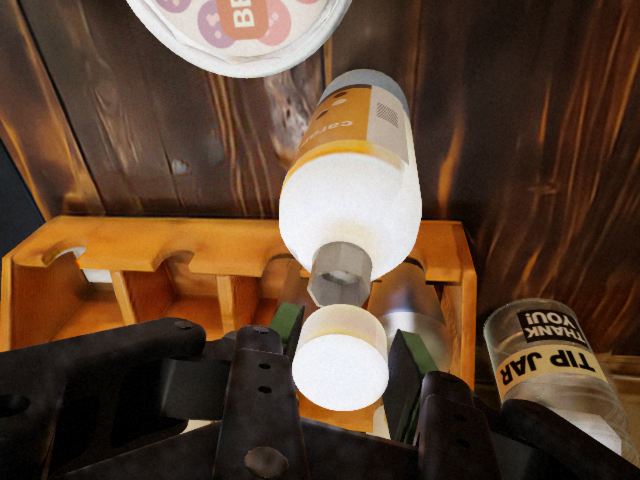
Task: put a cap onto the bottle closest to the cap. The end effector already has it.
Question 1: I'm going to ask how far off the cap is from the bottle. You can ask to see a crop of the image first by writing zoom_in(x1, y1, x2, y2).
zoom_in(270, 220, 470, 420)
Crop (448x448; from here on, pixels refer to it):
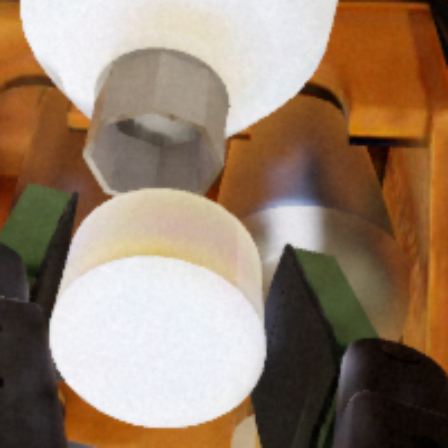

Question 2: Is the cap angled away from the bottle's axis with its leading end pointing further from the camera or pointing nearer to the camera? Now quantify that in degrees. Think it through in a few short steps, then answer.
If it were straight, the cap would be seen about 51° from end-on
It's seen about 38° from end-on
Its rear end leans 51 - 38 = 13° nearer to the camera, so its leading end points further from the camera
Answer: 13° further

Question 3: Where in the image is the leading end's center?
[163, 270]

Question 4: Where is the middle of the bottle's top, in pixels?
[152, 160]

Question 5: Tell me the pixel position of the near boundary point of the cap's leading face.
[174, 188]

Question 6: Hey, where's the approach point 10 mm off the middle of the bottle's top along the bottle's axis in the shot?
[147, 198]

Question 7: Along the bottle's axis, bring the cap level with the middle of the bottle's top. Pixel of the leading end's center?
[175, 164]

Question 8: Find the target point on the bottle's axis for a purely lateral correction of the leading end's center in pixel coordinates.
[138, 266]

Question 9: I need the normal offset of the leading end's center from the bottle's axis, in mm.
4.4
